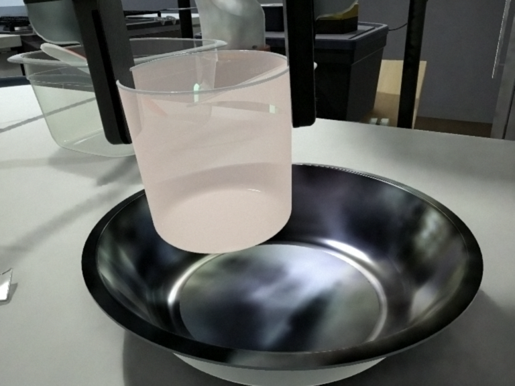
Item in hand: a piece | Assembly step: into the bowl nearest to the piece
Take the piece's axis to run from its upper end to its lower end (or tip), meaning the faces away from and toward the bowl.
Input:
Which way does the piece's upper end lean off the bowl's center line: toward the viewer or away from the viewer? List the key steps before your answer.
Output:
Lower end at (223, 217)
30 mm back along its center line: (212, 130)
If it were straight, that would be at (218, 127)
The difference has a component of 1.9 px toward the viewer
At about 0.98 px/mm, that's 1.9 / 0.98 = 1.9 mm
Its upper end leans asin(1.9 / 30) = 4° that way, so its lower end points away from the viewer
Final answer: Toward
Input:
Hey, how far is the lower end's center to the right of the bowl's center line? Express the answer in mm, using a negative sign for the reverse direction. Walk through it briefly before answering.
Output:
Lower end at (223, 217), bowl at (278, 225)
Gap along the axis ≈ 9.0 mm
Pushed straight in, it lands at (225, 241)
Its miss has a component of 53.4 px to the left
Scale that way ≈ 2.92 px/mm
Offset = 53.4 / 2.92 = 18.3 mm
Final answer: -18.3
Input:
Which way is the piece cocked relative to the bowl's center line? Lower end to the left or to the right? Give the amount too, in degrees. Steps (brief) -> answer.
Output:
Lower end at (223, 217)
30 mm back along its center line: (212, 130)
If it were straight, that would be at (218, 127)
The difference has a component of 5.6 px to the left
At about 3.4 px/mm, that's 5.6 / 3.4 = 1.6 mm
Its upper end leans asin(1.6 / 30) = 3° that way, so its lower end points to the right
Final answer: 3 deg right
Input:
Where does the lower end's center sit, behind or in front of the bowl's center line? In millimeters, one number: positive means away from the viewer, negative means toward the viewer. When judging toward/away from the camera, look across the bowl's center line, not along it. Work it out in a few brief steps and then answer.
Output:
Lower end at (223, 217), bowl at (278, 225)
Gap along the axis ≈ 9.0 mm
Pushed straight in, it lands at (225, 241)
Its miss has a component of 14.5 px toward the viewer
Scale that way ≈ 1.44 px/mm
Offset = 14.5 / 1.44 = 10.1 mm
Final answer: -10.1
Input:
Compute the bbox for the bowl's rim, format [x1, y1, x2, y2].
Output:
[98, 164, 463, 350]
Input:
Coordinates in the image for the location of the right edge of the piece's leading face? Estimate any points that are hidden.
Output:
(289, 212)
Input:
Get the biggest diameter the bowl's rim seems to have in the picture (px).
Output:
365
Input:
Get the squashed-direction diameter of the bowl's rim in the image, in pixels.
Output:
186
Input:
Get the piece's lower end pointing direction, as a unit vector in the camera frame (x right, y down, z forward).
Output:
[0.07, 0.88, 0.47]
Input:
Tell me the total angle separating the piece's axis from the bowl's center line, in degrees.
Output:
5
